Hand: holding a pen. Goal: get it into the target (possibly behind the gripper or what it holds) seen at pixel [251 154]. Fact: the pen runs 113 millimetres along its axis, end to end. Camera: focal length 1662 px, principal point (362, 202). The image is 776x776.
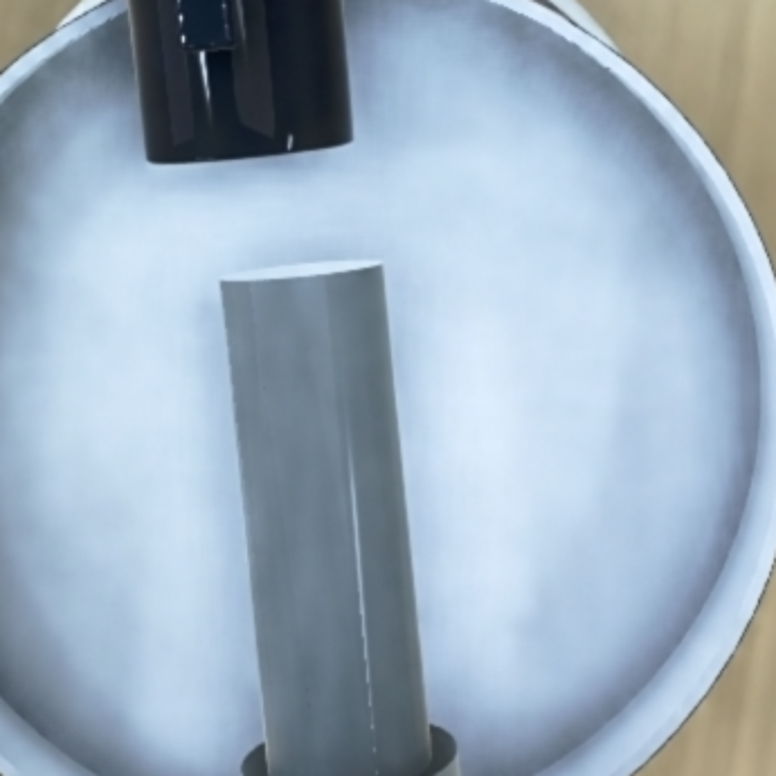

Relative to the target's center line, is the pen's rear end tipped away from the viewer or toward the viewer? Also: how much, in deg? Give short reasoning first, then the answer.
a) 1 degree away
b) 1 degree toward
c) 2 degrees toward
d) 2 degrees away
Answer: Leading end at (301, 269)
20 mm back along its center line: (337, 635)
If it were straight, that would be at (336, 631)
The difference has a component of 4.6 px toward the viewer
At about 6.07 px/mm, that's 4.6 / 6.07 = 0.8 mm
Its rear end leans asin(0.8 / 20) = 2° that way, so its leading end points away from the viewer
Final answer: c
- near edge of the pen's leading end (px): (302, 276)
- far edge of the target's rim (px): (251, 150)
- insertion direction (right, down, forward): [-0.09, -0.99, -0.08]
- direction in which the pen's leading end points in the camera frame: [-0.10, -0.99, -0.04]
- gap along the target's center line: 6.1 mm
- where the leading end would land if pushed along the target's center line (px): (290, 157)
